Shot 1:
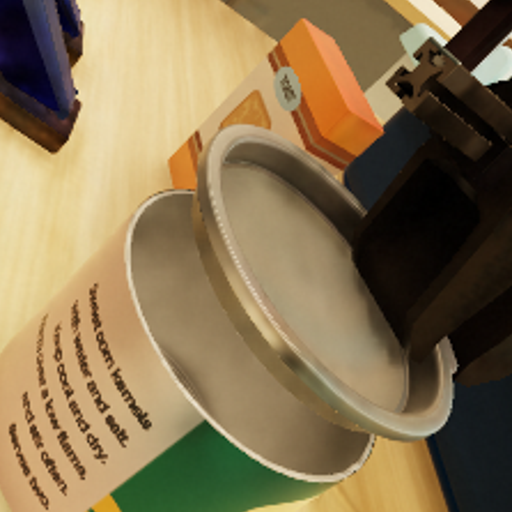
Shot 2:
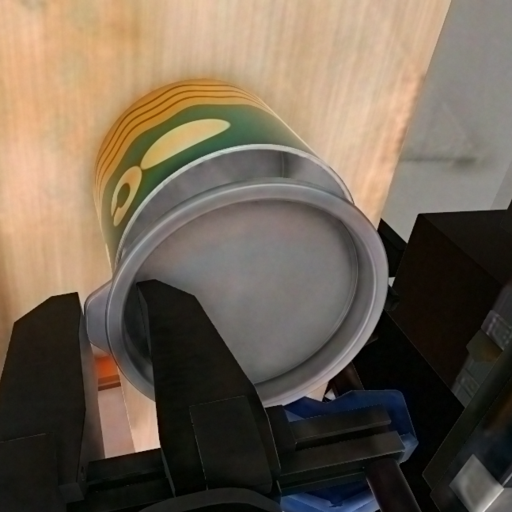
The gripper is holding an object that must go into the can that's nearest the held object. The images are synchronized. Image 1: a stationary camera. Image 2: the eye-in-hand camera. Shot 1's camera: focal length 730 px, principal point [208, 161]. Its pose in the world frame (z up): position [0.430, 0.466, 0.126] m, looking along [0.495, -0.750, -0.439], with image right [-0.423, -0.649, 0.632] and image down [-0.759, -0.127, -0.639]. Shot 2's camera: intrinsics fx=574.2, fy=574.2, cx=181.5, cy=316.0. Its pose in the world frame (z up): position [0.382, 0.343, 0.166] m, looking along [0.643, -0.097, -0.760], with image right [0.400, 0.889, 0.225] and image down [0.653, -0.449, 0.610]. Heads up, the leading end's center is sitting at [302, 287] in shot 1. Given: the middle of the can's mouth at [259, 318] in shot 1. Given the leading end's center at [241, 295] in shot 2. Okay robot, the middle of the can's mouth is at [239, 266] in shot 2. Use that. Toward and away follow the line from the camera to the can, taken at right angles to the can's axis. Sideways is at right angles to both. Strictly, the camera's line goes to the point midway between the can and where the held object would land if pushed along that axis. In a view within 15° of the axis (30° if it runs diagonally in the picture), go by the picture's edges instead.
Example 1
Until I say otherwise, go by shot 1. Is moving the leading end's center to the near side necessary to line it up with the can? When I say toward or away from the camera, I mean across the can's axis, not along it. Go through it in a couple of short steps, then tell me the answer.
Shot 1: leading end at [302, 287], can at [259, 318]
Shot 2: leading end at [241, 295], can at [239, 266]
Let g be the gap along the axis, d the offset away from shot 1's camera, and s the offset downward in shot 1
s ≈ 0.6 mm
In shot 1 it looks 10.1 mm out along the axis: 0.85 g + 0.52 d = 10.1
In shot 2 it looks -3.1 mm across the axis (right is positive): -0.96 d - 0.29 s = -3.1
Solving: g = 10.0 mm, d = 3.0 mm
So: yes
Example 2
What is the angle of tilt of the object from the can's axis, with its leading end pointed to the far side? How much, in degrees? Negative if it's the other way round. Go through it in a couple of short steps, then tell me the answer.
If it were straight, the object would be seen about 63° from end-on
It's seen about 64° from end-on
Its rear end leans 64 - 63 = 1° to the far side, so its leading end points to the near side
So: -1
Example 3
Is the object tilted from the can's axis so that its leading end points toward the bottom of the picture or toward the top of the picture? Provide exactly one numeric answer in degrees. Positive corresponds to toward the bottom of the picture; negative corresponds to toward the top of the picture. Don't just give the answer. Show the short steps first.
Leading end at [302, 287]
10 mm back along its center line: [341, 259]
If it were straight, that would be at [339, 257]
The difference has a component of 3.2 px toward the bottom of the picture
At about 5.47 px/mm, that's 3.2 / 5.47 = 0.6 mm
Its rear end leans asin(0.6 / 10) = 3° that way, so its leading end points toward the top of the picture
So: -3
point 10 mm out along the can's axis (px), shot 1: [294, 289]
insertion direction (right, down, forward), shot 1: [-0.63, 0.64, 0.44]
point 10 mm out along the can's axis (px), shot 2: [252, 288]
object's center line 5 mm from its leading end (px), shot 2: [246, 307]
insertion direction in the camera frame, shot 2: [-0.23, -0.61, 0.76]
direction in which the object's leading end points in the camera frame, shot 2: [-0.17, -0.60, 0.78]
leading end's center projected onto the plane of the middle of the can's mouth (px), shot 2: [229, 273]
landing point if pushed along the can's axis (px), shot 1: [268, 315]
